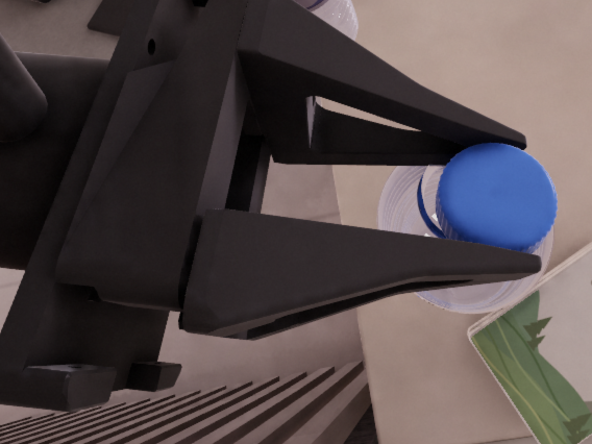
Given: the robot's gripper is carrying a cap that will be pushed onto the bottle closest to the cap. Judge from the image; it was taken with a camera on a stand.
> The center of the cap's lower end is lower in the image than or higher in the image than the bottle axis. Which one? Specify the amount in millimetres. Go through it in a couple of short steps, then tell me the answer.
Lower end at (490, 208), bottle at (465, 188)
Gap along the axis ≈ 5.8 mm
Pushed straight on, it lands at (489, 212)
Its miss has a component of 24.4 px down in the image
Scale that way ≈ 3.49 px/mm
Offset = 24.4 / 3.49 = 7.0 mm
Answer: 7.0 mm lower

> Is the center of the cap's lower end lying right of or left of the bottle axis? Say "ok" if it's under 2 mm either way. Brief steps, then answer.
Lower end at (490, 208), bottle at (465, 188)
Gap along the axis ≈ 5.8 mm
Pushed straight on, it lands at (489, 212)
Its miss has a component of 20.2 px right
Scale that way ≈ 3.6 px/mm
Offset = 20.2 / 3.6 = 5.6 mm
Answer: right

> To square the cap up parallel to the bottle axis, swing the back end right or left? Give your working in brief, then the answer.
Lower end at (490, 208)
10 mm back along its center line: (495, 196)
If it were straight, that would be at (494, 200)
The difference has a component of 2.0 px right
At about 4.13 px/mm, that's 2.0 / 4.13 = 0.5 mm
Its back end leans asin(0.5 / 10) = 3° that way, so its lower end points left
Answer: left

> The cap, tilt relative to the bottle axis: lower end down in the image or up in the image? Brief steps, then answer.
Lower end at (490, 208)
10 mm back along its center line: (495, 196)
If it were straight, that would be at (494, 200)
The difference has a component of 3.5 px up in the image
At about 3.98 px/mm, that's 3.5 / 3.98 = 0.9 mm
Its back end leans asin(0.9 / 10) = 5° that way, so its lower end points down in the image
Answer: down

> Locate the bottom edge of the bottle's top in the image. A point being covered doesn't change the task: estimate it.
(471, 234)

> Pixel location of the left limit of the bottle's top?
(421, 191)
